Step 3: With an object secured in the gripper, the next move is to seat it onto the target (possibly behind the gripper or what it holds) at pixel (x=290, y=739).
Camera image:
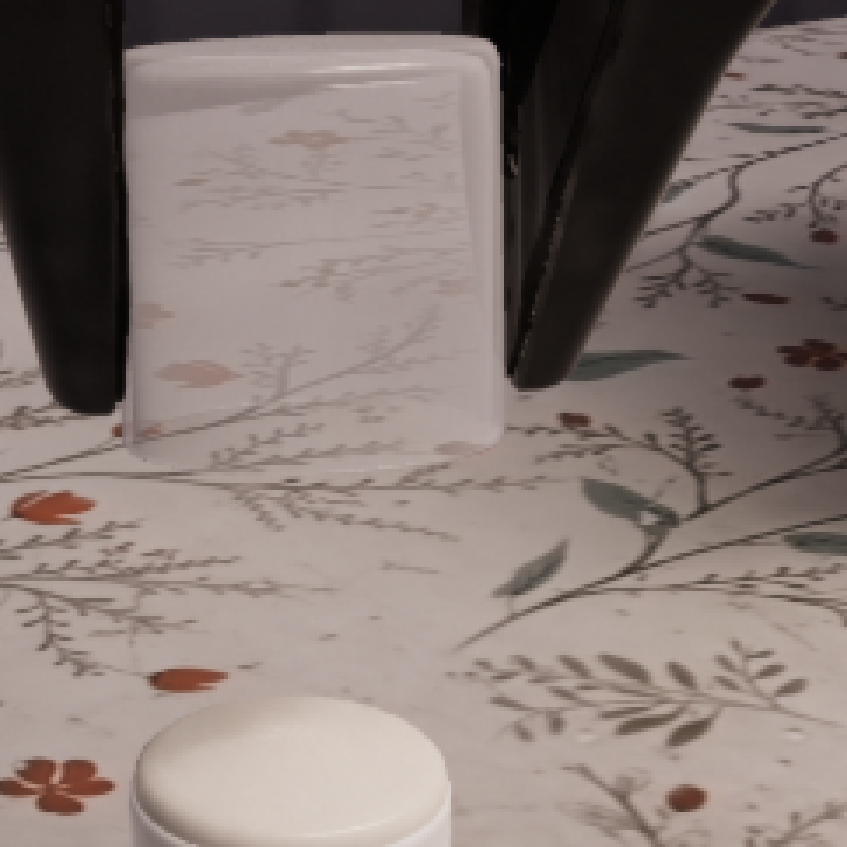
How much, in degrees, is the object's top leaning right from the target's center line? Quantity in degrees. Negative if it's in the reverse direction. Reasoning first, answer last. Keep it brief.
Bottom at x=313, y=437
20 mm back along its center line: x=306, y=131
If it were straight, that would be at x=317, y=140
The difference has a component of 10.2 px left
At about 15.46 px/mm, that's 10.2 / 15.46 = 0.7 mm
Its top leans asin(0.7 / 20) = 2° that way, so its bottom points right
So: -2

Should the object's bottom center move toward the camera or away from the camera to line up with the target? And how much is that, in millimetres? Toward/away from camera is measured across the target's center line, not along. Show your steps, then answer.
Bottom at x=313, y=437, target at x=290, y=739
Gap along the axis ≈ 22.5 mm
Pushed straight on, it lands at x=310, y=734
Its miss has a component of 5.5 px away from the camera
Scale that way ≈ 6.27 px/mm
Offset = 5.5 / 6.27 = 0.9 mm
So: 0.9 mm toward

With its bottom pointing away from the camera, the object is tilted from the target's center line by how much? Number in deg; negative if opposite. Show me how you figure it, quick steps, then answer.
If it were straight, the object would be seen about 69° from end-on
It's seen about 79° from end-on
Its top leans 79 - 69 = 10° away from the camera, so its bottom points toward the camera
So: -10
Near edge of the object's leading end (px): x=313, y=476
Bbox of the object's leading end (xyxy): [123, 402, 505, 477]
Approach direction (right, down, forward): [0.00, 0.86, 0.51]
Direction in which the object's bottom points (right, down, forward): [0.03, 0.93, 0.36]
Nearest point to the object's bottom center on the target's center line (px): x=292, y=441
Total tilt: 10 degrees
